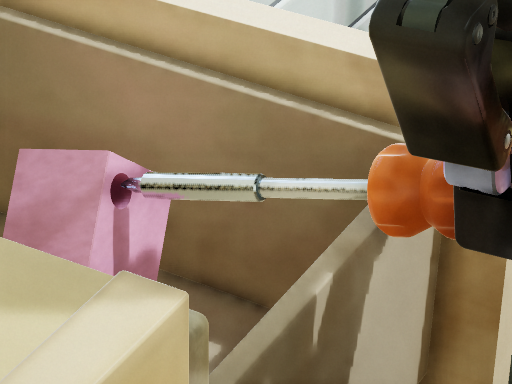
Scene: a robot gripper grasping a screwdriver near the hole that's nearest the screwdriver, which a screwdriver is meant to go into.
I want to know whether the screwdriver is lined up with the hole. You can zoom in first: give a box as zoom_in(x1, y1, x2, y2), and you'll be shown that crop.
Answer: zoom_in(70, 130, 190, 250)
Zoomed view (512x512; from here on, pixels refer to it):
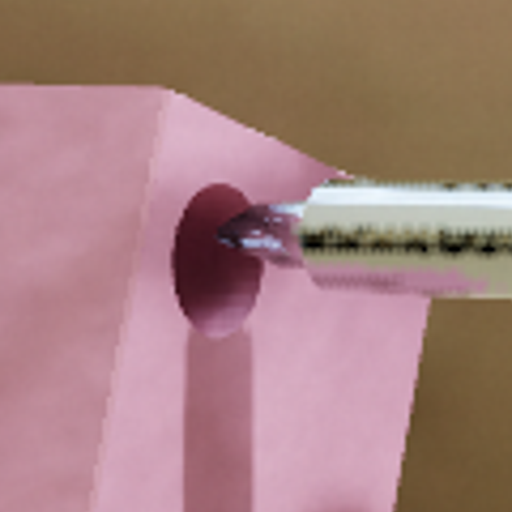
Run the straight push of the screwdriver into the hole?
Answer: Not yet. Move the screwdriver 2.1 mm toward the bottom of the picture. Then guide it straight in.
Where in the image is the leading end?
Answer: (219, 234)
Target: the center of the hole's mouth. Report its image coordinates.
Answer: (218, 260)
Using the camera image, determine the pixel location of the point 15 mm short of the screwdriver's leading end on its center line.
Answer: (369, 237)
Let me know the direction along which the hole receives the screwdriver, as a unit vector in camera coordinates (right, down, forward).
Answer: [-0.85, -0.03, 0.53]
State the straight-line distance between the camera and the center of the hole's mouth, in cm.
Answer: 64.2 cm
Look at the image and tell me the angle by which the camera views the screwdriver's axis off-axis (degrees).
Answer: 54°
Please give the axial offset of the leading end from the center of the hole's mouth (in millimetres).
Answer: 0.3 mm
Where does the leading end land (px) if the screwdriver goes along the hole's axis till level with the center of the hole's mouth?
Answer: (215, 233)
